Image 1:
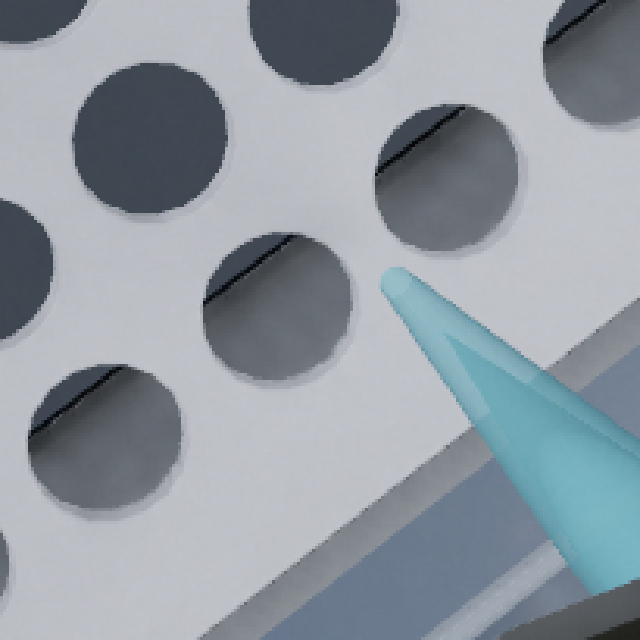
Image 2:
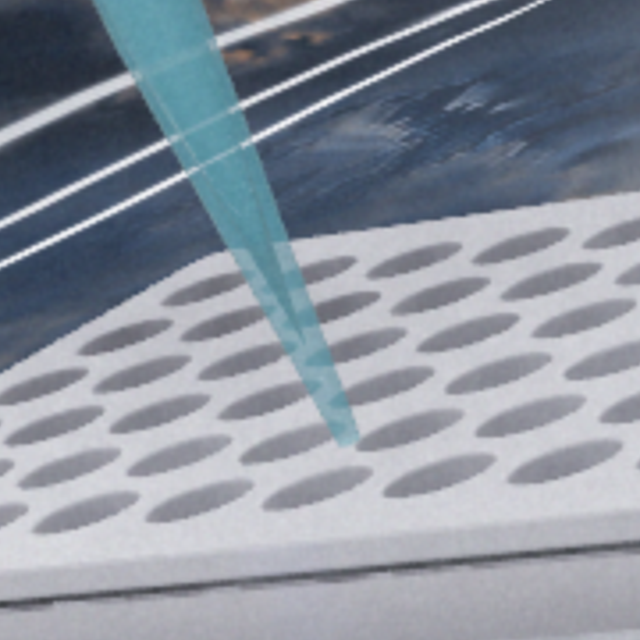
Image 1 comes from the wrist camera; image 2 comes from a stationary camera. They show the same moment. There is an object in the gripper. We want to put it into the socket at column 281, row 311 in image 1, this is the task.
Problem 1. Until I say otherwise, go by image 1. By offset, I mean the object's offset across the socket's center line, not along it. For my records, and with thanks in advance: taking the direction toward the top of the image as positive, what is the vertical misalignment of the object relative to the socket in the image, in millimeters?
+1.9 mm

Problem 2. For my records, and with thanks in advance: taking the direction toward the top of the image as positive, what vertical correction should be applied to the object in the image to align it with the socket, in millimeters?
-1.9 mm

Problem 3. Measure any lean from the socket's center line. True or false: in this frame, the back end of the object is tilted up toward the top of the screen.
False

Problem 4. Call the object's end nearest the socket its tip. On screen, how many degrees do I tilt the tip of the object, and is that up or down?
8°, down

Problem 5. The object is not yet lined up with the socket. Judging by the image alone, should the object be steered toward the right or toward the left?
Toward the left

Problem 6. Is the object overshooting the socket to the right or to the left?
right

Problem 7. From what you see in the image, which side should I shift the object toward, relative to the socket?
The left

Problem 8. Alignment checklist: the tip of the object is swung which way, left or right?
left
